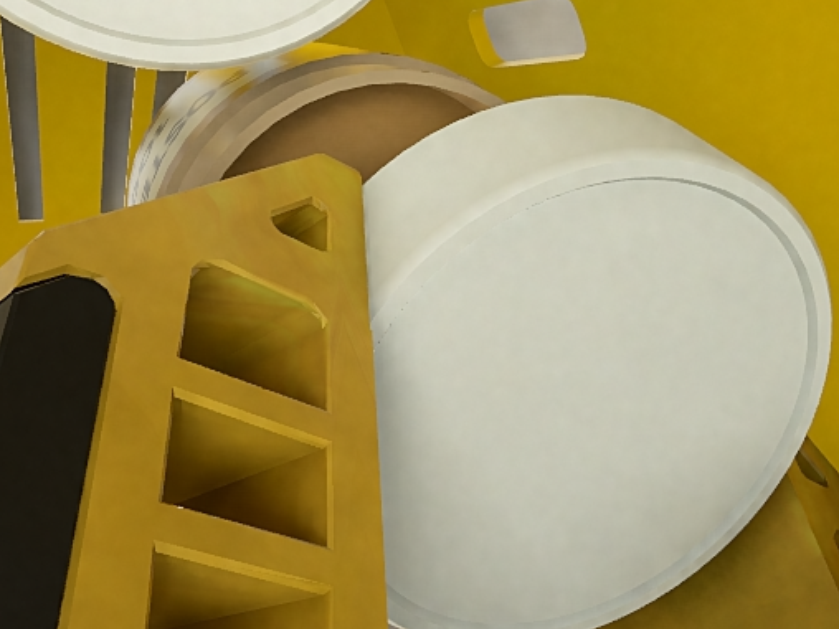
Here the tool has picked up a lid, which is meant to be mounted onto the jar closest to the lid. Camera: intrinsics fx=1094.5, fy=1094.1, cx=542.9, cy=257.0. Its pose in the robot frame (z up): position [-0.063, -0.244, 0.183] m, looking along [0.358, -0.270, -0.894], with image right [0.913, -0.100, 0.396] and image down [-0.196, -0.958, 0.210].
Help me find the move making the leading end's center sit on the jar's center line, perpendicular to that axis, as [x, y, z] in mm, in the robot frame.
[-9.7, 4.6, 0.0]
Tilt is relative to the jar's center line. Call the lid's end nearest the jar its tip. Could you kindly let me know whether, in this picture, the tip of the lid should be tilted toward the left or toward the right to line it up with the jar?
The tip should be tilted toward the right.
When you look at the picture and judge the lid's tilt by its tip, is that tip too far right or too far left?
The tip is too far left.
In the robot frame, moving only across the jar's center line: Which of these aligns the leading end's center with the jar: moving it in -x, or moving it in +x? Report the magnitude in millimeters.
-x, 9.7 mm
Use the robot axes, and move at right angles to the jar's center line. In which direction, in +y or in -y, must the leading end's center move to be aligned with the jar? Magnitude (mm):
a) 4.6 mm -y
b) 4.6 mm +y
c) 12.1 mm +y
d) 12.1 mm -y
b
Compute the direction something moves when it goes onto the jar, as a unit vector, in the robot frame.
[0.00, 0.00, -1.00]
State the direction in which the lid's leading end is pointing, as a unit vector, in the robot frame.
[-0.01, 0.24, -0.97]
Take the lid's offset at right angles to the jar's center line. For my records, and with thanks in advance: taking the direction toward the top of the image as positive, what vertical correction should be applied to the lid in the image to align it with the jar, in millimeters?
+3.5 mm
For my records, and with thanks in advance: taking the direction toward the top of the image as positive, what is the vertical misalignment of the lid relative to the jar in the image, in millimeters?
-3.5 mm
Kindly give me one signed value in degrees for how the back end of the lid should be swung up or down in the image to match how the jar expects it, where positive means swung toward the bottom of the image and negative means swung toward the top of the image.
-13.6°
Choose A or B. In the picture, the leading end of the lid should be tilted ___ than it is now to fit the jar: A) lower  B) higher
A
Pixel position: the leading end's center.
[532, 345]
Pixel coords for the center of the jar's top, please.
[397, 289]
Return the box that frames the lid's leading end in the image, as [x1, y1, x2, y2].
[270, 95, 751, 555]
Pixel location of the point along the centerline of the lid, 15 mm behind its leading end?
[598, 425]
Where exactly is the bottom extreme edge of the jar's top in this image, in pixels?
[403, 491]
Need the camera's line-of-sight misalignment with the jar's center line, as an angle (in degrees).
21.3°
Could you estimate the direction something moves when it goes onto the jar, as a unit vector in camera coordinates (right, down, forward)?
[-0.40, -0.21, 0.89]
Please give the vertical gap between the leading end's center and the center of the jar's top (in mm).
14.7 mm
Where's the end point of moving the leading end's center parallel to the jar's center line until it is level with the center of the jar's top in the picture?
[483, 309]
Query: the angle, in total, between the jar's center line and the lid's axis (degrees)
13.7°
